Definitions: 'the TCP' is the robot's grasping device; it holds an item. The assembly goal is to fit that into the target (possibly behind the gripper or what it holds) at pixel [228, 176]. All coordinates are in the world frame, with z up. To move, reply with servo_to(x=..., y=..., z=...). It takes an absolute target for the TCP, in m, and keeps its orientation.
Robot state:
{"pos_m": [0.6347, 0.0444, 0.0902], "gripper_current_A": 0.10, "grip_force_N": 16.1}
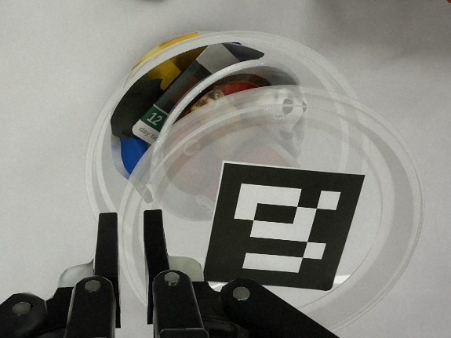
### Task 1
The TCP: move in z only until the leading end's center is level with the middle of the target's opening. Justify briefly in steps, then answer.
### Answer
Now at [0.6347, 0.0444, 0.0902]
Move by [0.0000, 0.0000, -0.0071]
x: 0.6347 + 0.0000 = 0.6347
y: 0.0444 + 0.0000 = 0.0444
z: 0.0902 - 0.0071 = 0.0831
=> servo_to(x=0.6347, y=0.0444, z=0.0831)

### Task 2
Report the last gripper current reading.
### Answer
0.10 A

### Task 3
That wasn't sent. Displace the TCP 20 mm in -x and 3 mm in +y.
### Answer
servo_to(x=0.6147, y=0.0474, z=0.0902)
